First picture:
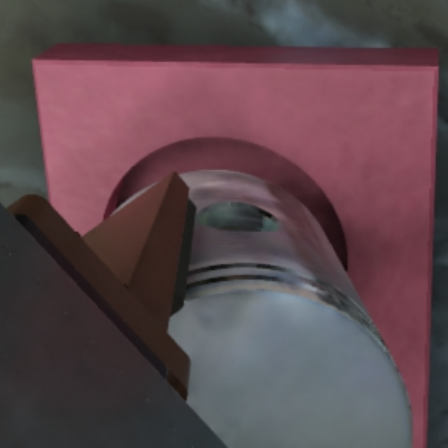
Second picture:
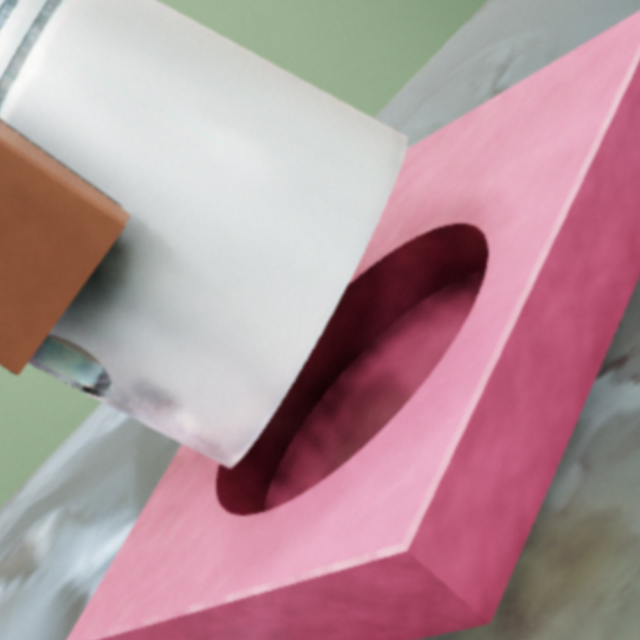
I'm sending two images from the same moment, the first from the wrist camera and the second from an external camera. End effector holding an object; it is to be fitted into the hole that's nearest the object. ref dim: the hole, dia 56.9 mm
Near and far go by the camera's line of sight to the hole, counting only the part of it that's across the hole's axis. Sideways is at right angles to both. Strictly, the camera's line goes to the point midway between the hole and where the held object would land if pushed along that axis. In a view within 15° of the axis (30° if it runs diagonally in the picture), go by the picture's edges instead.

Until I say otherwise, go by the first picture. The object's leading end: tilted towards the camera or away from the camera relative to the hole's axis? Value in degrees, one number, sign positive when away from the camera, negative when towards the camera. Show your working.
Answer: Leading end at (210, 293)
50 mm back along its center line: (233, 414)
If it were straight, that would be at (144, 436)
The difference has a component of 47.4 px towards the camera
At about 4.8 px/mm, that's 47.4 / 4.8 = 9.9 mm
Its back end leans asin(9.9 / 50) = 11° that way, so its leading end points away from the camera
Final answer: 11
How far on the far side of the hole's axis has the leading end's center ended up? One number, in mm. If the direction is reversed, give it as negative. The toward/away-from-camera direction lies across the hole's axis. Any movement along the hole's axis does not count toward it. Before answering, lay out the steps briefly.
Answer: The first picture: leading end at (210, 293), hole at (222, 255)
The second picture: leading end at (314, 303), hole at (345, 366)
Let g be the gap along the axis, d the offset away from the first picture's camera, and s the offset to the right in the first picture
s ≈ 1.2 mm
In the first picture it looks 8.5 mm out along the axis: 0.49 g + 0.87 d - 0.01 s = 8.5
In the second picture it looks 10.0 mm out along the axis: 0.94 g + 0.07 d + 0.32 s = 10.0
Solving: g = 9.9 mm, d = 4.2 mm
Final answer: 4.2
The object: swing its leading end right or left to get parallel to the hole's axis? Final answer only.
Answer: right
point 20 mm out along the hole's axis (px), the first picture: (201, 298)
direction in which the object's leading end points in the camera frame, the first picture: [-0.17, -0.27, 0.95]
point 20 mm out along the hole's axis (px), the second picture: (251, 280)
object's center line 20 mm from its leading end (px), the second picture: (196, 240)
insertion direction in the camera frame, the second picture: [0.72, 0.62, 0.29]
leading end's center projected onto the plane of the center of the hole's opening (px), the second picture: (359, 344)
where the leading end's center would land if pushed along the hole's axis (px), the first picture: (220, 272)
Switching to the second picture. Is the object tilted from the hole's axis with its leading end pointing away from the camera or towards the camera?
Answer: towards
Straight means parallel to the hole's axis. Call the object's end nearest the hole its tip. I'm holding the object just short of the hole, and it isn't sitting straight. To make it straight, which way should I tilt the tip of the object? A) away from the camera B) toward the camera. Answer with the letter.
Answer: A
